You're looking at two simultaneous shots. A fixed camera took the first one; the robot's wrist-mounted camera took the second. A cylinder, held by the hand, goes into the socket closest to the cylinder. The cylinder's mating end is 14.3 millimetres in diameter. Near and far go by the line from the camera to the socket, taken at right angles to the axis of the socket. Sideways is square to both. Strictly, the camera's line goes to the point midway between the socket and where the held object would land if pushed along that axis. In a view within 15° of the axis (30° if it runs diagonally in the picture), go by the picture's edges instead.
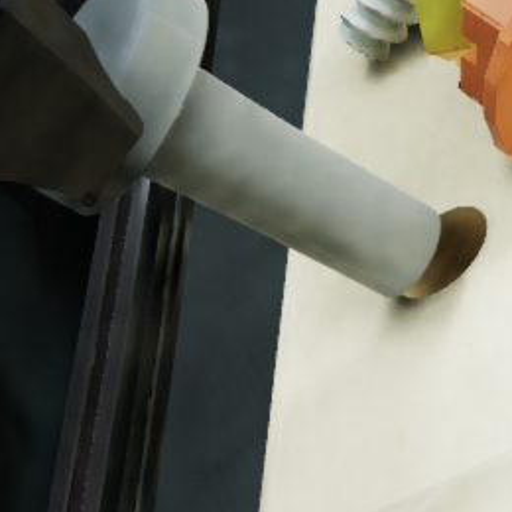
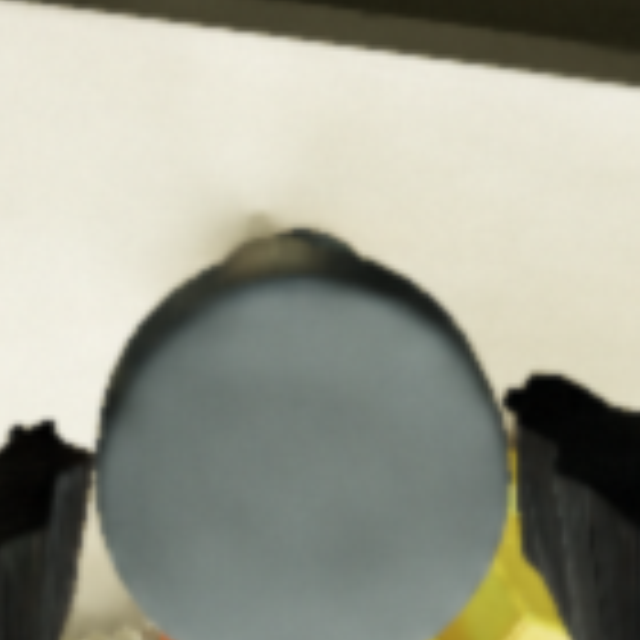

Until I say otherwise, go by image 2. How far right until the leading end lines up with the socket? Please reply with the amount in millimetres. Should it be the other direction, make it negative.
+3
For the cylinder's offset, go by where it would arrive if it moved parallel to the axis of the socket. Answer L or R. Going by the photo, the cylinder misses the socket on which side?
L
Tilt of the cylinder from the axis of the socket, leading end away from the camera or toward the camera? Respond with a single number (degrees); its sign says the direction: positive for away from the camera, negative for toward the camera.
+15
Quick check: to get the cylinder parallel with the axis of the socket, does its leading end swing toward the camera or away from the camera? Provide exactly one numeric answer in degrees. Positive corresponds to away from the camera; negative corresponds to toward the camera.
-15
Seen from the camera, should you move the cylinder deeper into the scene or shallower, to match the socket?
Deeper
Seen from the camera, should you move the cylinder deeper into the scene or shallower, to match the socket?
Deeper
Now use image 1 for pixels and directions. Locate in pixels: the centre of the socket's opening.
(440, 251)
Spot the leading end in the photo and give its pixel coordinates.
(410, 253)
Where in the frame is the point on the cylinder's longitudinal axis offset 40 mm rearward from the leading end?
(172, 122)
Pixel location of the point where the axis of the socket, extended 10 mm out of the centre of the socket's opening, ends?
(397, 208)
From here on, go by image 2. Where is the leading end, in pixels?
(274, 299)
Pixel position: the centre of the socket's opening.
(300, 295)
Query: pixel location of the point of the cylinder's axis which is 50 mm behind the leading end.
(300, 463)
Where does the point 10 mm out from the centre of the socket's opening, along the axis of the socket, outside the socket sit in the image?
(306, 344)
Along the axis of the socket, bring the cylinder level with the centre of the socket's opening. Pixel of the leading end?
(272, 278)
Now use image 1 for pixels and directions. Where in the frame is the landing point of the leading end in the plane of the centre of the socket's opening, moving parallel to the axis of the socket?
(430, 272)
